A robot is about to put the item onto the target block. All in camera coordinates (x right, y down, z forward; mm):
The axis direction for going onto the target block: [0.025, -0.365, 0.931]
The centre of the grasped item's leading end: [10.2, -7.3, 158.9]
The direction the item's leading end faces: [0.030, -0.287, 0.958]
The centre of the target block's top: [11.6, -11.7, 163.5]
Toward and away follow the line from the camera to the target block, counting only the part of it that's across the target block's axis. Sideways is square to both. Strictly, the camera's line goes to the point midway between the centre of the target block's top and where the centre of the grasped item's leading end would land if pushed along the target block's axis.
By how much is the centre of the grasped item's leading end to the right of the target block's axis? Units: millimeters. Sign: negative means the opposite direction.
-2

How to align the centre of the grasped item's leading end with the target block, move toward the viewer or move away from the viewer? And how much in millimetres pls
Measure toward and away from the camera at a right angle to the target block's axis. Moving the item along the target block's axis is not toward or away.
2 mm toward

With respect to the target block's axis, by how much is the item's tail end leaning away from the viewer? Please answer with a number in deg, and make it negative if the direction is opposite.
-5
